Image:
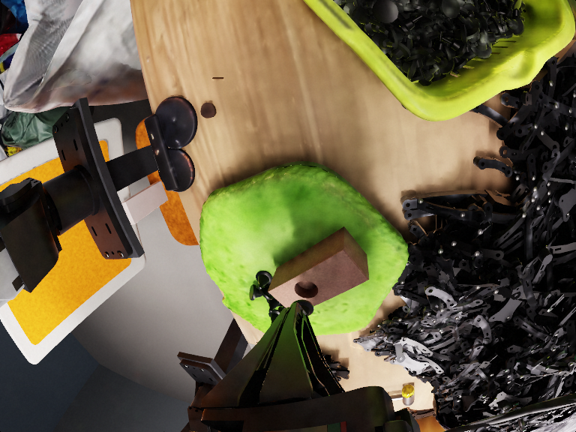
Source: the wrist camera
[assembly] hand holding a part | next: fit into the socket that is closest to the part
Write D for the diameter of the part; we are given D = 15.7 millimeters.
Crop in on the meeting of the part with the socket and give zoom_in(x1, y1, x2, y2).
zoom_in(250, 240, 350, 340)
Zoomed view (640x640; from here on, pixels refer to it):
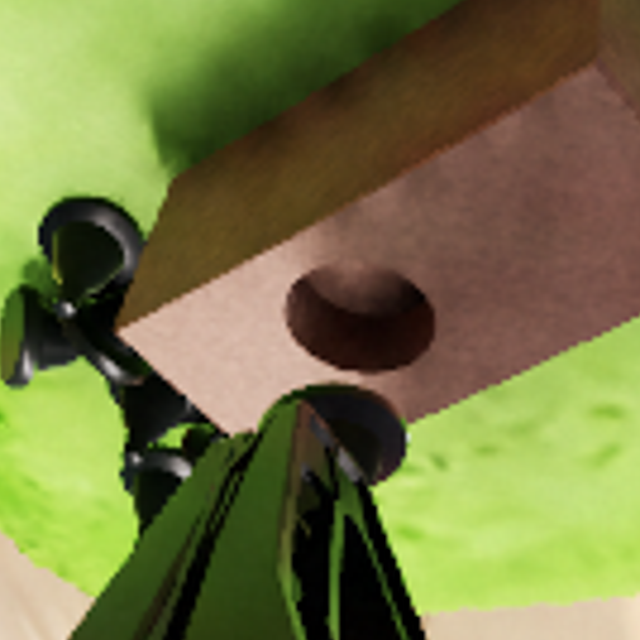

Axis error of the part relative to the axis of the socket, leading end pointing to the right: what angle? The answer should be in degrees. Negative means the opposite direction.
-9

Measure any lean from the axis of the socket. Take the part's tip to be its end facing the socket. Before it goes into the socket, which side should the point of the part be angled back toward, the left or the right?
It should be angled back toward the right.

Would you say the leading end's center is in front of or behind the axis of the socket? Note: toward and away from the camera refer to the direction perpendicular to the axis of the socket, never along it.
In front

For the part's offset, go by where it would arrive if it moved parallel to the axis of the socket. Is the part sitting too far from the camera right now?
No

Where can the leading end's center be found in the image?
(332, 428)

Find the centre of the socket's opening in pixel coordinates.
(359, 319)

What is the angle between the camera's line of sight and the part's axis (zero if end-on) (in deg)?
47°

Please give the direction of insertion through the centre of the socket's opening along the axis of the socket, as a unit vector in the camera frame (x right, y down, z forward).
[0.20, -0.44, 0.87]

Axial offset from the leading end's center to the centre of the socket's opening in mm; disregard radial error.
21 mm

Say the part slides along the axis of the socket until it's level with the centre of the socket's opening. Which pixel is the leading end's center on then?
(361, 297)
